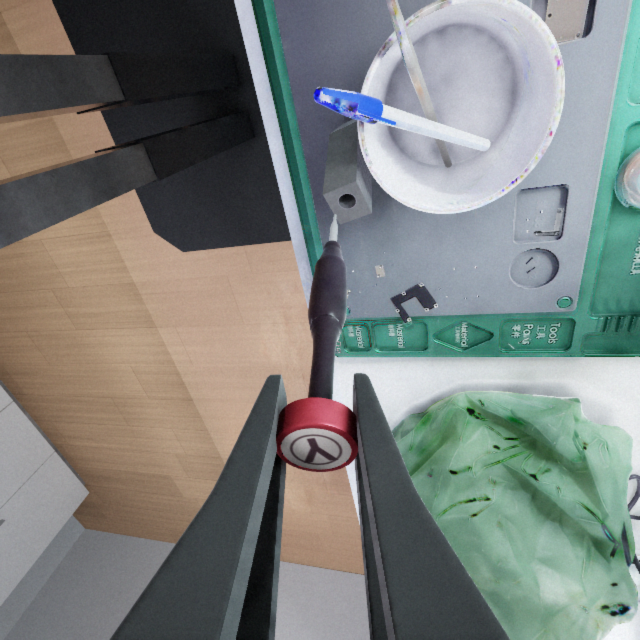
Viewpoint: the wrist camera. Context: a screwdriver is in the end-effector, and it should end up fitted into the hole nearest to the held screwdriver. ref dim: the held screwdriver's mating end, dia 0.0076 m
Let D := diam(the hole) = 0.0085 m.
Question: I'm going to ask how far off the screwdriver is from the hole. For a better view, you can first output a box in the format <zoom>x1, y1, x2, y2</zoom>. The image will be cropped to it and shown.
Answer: <zoom>280, 170, 380, 270</zoom>
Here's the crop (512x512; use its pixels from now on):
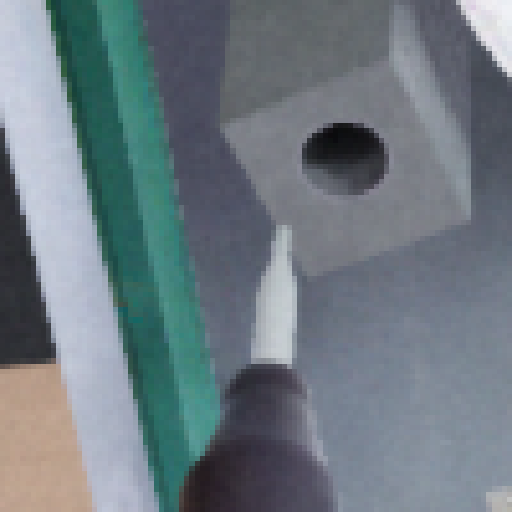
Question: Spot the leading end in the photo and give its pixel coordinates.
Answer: [282, 227]
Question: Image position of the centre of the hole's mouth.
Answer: [344, 160]
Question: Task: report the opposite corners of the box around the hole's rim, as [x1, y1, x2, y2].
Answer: [301, 122, 388, 197]
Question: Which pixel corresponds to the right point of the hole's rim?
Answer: [388, 162]
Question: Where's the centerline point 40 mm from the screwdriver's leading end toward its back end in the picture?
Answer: [266, 428]
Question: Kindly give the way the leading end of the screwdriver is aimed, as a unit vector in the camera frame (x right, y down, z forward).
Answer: [0.06, -0.61, 0.79]
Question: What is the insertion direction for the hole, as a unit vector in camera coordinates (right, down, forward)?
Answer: [0.07, -0.80, 0.60]
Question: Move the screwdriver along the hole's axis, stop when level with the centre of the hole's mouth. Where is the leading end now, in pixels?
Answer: [286, 181]
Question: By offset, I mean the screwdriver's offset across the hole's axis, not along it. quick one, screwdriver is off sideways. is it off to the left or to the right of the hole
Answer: to the left
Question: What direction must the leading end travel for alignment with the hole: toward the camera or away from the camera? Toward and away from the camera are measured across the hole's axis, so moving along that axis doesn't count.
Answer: toward
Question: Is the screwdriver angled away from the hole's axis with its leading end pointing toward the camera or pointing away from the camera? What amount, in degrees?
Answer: away, 15 degrees
